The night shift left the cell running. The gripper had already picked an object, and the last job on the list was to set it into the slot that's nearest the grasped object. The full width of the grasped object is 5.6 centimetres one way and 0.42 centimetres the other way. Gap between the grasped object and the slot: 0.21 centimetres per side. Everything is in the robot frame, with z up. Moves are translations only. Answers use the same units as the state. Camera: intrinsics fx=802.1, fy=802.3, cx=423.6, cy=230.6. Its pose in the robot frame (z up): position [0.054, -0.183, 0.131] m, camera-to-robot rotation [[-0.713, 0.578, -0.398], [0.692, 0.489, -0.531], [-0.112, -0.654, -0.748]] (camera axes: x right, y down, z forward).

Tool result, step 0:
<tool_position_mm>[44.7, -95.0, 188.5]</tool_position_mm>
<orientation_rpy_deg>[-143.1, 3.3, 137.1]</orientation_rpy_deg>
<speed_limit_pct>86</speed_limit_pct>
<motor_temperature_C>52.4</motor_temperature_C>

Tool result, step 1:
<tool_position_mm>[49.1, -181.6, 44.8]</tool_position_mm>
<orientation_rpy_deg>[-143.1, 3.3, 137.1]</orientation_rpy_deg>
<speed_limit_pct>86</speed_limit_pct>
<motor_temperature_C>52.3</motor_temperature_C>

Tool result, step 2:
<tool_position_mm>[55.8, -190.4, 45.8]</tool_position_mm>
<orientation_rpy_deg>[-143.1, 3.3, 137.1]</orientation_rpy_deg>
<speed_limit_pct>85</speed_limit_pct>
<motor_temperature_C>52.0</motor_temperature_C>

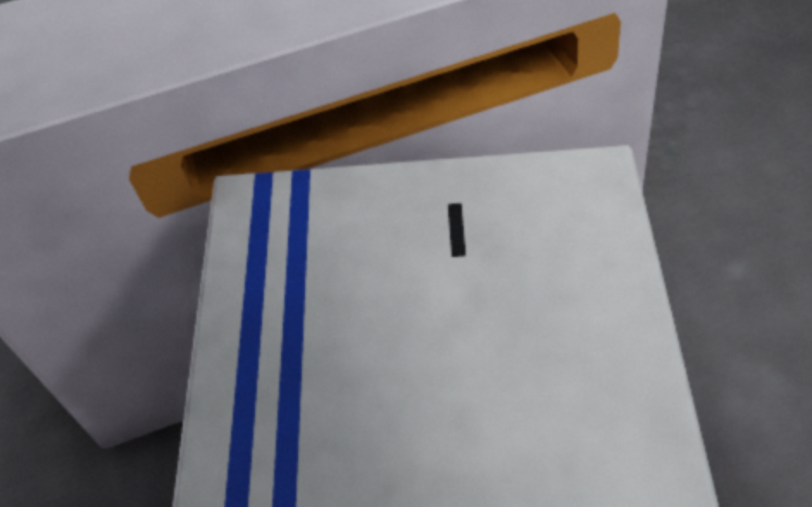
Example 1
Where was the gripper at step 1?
[49.1, -181.6, 44.8]

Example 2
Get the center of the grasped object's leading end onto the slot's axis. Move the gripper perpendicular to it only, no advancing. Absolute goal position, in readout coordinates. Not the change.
[56.3, -190.6, 45.9]
